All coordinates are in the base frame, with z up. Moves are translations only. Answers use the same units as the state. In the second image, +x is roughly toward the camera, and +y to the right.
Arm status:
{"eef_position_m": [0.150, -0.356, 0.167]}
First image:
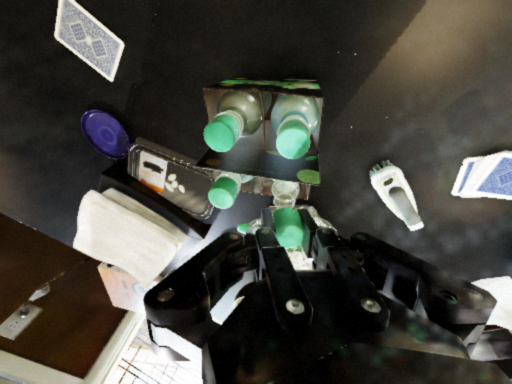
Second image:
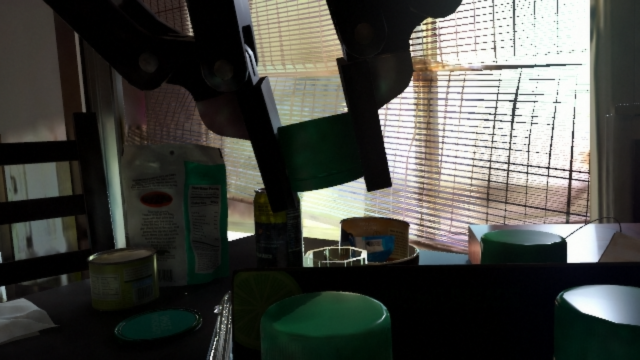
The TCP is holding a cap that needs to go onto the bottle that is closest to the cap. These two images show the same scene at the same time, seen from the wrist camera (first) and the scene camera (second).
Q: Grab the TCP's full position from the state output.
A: [0.150, -0.356, 0.167]
